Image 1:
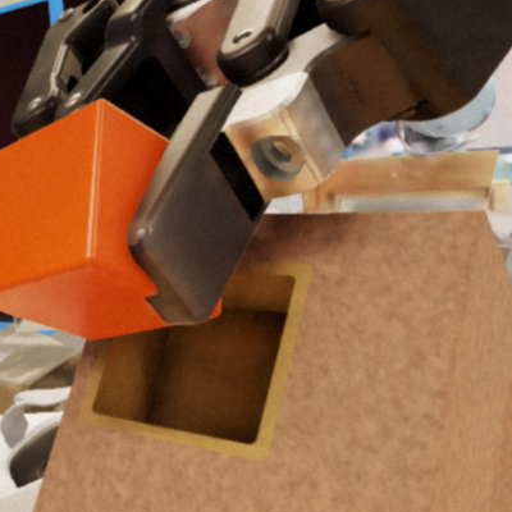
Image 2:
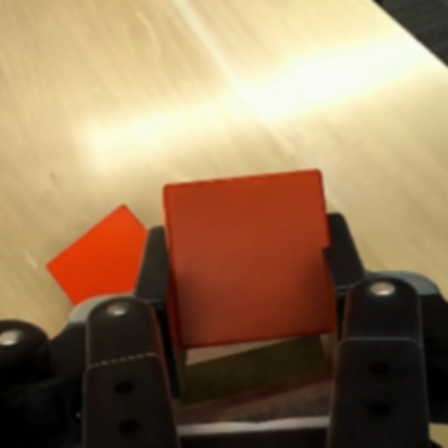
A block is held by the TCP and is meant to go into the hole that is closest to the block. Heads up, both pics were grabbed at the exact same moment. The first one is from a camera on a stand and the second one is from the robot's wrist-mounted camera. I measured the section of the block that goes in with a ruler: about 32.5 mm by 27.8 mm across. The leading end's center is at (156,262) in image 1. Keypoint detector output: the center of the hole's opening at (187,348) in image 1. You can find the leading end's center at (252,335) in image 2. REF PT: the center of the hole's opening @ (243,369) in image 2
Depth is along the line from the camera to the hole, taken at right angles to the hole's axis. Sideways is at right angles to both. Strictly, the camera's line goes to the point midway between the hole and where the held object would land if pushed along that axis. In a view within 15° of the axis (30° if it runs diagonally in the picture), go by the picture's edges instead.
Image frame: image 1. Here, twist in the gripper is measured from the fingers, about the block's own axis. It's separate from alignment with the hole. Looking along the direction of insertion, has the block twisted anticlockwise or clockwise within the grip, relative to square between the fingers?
anticlockwise
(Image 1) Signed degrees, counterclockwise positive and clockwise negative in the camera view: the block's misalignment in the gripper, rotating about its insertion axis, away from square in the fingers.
8°
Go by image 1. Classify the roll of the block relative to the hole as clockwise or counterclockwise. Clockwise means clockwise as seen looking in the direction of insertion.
Counterclockwise
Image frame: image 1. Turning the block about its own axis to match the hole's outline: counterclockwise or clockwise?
Clockwise
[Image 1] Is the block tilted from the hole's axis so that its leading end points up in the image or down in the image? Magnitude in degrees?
11° up
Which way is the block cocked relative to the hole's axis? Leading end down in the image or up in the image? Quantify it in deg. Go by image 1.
11° up
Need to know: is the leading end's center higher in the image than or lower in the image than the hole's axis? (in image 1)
Higher
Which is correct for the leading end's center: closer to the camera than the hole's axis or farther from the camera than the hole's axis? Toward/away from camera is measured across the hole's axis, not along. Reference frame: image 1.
Farther
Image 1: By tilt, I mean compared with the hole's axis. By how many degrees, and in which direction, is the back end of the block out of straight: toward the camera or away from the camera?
4°, away from the camera
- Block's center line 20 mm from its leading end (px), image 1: (82,229)
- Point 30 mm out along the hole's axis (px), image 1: (102,286)
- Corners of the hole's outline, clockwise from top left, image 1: (133,269), (296,275), (255,445), (90,412)
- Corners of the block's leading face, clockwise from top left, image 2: (174,337), (315,321), (343,332), (179,351)
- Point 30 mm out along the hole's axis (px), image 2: (208,243)
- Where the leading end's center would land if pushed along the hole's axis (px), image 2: (265,382)
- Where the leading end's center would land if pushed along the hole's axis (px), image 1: (181,284)
